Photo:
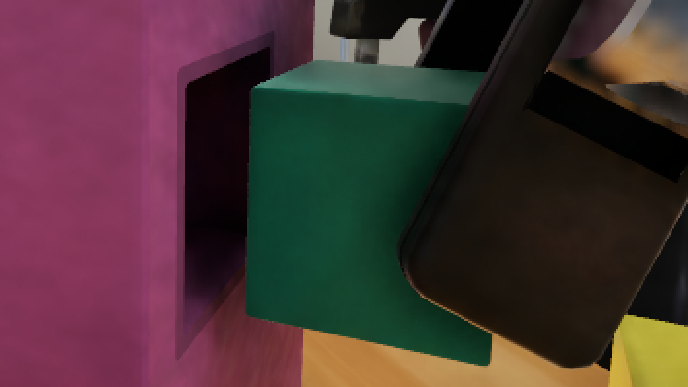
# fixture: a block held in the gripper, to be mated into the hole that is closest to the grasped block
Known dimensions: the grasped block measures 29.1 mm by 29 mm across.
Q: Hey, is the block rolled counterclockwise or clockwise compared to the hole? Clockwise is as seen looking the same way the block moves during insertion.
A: clockwise
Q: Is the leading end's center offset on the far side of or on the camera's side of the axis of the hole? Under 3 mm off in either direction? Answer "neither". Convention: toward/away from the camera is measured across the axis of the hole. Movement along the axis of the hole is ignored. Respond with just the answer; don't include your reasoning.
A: far side
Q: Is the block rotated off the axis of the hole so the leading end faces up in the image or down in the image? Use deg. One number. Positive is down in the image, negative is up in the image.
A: 0.4
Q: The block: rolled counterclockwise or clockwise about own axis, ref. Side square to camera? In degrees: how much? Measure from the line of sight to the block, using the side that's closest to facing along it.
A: counterclockwise, 17.2 degrees
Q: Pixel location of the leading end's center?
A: [282, 172]
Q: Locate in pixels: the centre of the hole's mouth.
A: [232, 173]
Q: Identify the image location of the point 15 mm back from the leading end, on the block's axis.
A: [389, 187]
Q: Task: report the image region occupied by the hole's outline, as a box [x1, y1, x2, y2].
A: [183, 45, 270, 337]
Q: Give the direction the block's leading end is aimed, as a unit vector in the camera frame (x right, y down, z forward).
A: [-0.93, -0.06, 0.35]
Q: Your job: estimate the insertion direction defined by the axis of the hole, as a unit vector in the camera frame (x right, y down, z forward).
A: [-0.94, -0.07, 0.34]
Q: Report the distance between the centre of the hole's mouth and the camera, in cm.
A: 9.6 cm
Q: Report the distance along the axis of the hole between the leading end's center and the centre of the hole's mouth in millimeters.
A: 4.8 mm
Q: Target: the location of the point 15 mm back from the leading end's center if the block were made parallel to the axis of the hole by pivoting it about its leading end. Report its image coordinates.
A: [389, 187]
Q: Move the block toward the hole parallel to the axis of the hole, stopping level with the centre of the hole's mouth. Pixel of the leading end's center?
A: [250, 168]
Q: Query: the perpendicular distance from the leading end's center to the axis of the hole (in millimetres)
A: 7.3 mm
